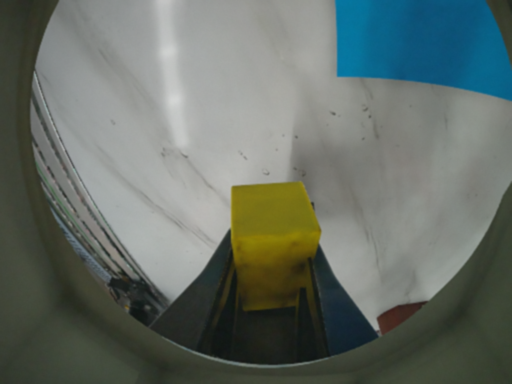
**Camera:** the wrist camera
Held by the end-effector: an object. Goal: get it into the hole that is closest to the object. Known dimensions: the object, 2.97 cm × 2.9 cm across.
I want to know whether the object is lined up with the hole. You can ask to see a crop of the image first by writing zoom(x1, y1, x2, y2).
zoom(180, 150, 350, 320)
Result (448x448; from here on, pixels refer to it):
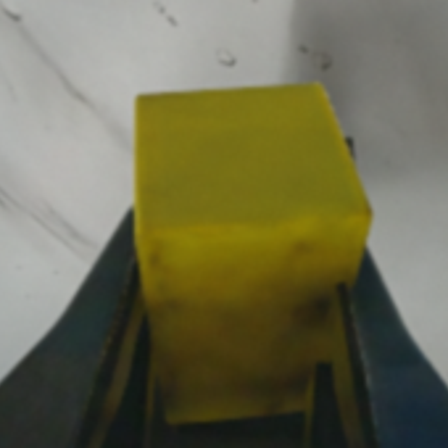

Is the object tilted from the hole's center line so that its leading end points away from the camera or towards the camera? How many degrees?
7° towards

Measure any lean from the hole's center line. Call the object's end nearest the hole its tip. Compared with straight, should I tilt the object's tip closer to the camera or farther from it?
Farther from the camera.

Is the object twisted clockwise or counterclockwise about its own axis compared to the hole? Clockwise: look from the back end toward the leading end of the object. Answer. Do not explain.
counterclockwise

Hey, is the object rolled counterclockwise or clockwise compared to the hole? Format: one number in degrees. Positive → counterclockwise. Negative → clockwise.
9

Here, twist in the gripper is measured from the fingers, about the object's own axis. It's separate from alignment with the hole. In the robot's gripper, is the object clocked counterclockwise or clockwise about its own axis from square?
counterclockwise

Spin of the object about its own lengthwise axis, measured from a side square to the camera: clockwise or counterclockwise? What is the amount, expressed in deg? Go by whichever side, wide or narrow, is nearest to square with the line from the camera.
9° counterclockwise

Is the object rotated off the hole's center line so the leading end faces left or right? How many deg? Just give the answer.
1° right

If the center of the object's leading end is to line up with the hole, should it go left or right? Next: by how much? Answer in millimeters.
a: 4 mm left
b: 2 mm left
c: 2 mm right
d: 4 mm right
d

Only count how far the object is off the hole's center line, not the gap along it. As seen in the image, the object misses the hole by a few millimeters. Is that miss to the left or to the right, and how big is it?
To the left, 4 mm
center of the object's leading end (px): x=234, y=356
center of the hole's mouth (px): x=253, y=367
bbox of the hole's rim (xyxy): [171, 300, 330, 438]
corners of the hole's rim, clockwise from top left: x=184, y=300, x=326, y=304, x=330, y=438, x=171, y=433
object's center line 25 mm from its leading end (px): x=237, y=287
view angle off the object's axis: 29°
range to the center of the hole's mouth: 13.5 cm
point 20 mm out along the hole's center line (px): x=259, y=330
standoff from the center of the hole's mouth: 7 mm
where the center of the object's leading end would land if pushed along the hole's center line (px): x=233, y=368
